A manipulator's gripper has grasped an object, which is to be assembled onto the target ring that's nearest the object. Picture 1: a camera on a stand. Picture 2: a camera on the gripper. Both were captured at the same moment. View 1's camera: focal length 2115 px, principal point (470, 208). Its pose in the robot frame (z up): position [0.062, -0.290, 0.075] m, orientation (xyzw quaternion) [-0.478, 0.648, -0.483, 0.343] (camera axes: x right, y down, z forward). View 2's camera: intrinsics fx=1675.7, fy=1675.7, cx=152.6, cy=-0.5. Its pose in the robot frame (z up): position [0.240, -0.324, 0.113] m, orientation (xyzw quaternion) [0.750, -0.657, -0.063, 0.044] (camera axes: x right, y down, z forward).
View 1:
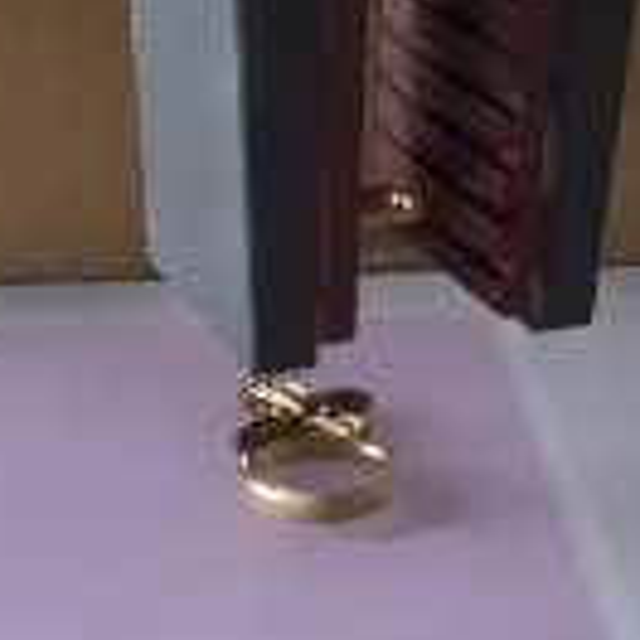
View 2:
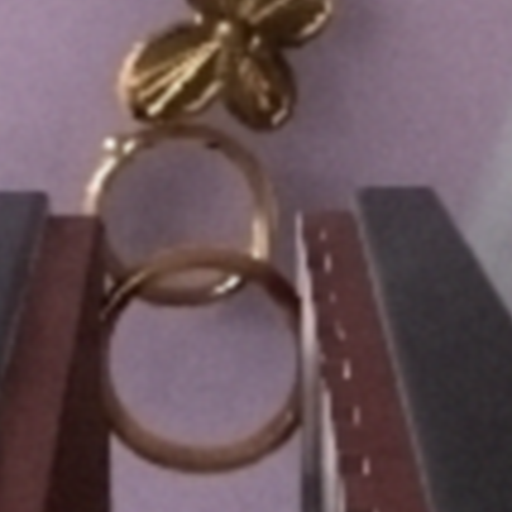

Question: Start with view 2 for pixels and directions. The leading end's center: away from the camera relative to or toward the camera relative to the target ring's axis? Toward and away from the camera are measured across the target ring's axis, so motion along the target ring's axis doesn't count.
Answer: Away

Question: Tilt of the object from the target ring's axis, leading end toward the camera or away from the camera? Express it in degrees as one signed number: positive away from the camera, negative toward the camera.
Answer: 0
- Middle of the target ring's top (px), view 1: (316, 463)
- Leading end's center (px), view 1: (354, 236)
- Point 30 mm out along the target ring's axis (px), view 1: (314, 89)
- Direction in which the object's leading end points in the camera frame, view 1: [-0.02, 0.95, 0.30]
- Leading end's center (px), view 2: (209, 349)
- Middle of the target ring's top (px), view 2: (174, 217)
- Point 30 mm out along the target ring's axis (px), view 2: (159, 390)
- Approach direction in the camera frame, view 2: [0.04, -0.15, 0.99]
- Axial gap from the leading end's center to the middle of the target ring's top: 19 mm
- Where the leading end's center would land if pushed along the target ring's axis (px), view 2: (210, 247)
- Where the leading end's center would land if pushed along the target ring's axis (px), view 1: (354, 468)

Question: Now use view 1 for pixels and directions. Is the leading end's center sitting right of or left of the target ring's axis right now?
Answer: Right
